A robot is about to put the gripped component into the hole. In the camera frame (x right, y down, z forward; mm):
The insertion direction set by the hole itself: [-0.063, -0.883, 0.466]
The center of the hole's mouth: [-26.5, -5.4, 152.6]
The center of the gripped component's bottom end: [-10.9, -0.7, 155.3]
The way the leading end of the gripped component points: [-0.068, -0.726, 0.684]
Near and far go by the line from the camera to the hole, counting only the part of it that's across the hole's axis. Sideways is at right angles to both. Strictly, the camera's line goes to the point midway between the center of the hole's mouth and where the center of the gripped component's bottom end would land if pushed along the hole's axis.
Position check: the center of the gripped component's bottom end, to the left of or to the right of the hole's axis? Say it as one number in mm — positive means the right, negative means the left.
15.8
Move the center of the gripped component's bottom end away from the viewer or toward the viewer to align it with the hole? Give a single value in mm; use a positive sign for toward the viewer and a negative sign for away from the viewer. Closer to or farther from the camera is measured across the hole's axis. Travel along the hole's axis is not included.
2.9
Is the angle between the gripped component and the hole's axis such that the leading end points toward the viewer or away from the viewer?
away
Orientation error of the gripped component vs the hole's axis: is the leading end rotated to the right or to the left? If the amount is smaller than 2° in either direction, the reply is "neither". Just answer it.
neither
